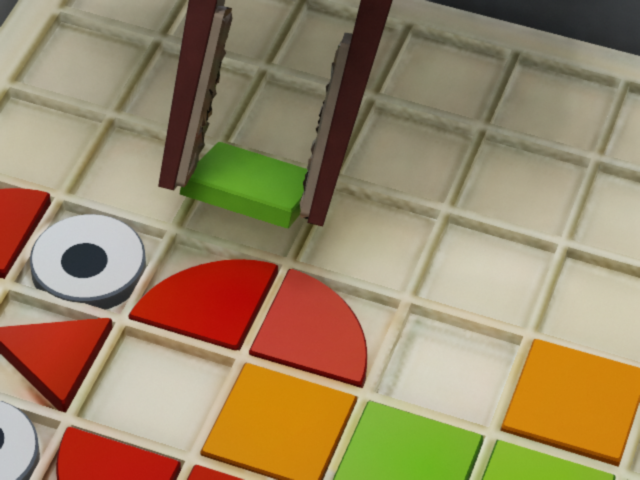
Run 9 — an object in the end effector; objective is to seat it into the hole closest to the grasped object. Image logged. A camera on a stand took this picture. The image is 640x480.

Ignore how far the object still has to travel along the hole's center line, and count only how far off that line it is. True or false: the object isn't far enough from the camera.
True
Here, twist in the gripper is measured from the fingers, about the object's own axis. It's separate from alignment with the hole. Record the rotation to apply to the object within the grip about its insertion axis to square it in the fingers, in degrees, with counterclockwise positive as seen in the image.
+10°
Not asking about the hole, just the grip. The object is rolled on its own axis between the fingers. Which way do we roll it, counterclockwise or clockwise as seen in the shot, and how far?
Counterclockwise, 10°
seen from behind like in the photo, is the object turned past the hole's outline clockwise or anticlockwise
anticlockwise
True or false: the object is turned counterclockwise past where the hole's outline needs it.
True
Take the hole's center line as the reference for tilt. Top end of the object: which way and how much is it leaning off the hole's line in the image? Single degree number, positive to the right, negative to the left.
12°
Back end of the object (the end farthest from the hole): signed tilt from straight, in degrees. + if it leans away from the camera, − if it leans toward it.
24°
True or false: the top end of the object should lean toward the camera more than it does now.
True
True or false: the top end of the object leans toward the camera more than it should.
False
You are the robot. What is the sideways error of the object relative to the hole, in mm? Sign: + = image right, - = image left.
-1.0 mm
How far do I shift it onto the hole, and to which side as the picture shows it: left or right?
1.0 mm to the right
